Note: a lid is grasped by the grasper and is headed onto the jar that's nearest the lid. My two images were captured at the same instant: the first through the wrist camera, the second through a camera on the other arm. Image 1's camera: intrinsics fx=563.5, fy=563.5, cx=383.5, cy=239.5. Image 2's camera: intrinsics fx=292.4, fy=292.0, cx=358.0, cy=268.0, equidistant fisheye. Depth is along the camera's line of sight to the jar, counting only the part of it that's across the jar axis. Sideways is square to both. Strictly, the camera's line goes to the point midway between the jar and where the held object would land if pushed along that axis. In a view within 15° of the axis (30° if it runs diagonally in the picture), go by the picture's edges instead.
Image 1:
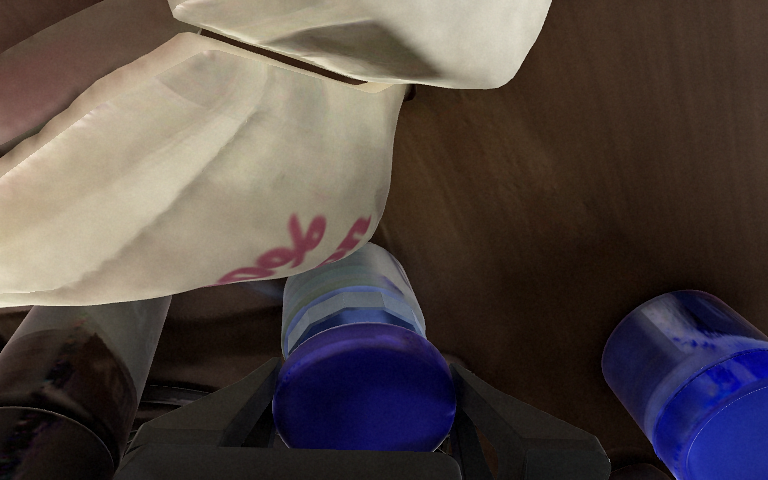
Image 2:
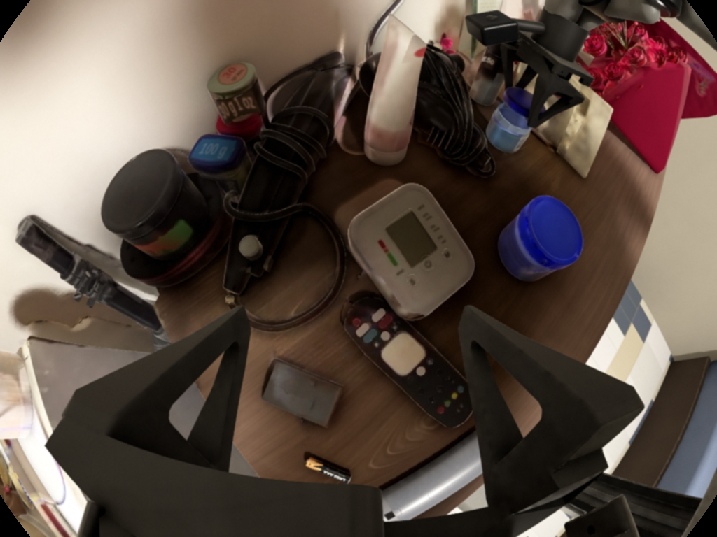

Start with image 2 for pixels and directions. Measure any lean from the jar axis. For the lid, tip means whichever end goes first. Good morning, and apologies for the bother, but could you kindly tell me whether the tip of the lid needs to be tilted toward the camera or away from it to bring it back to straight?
Away

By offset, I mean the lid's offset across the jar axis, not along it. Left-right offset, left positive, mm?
-2.7 mm

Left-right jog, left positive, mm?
2.7 mm

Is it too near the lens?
No

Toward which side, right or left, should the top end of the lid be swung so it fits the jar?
right

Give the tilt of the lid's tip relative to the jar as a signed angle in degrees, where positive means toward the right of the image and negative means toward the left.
+4°
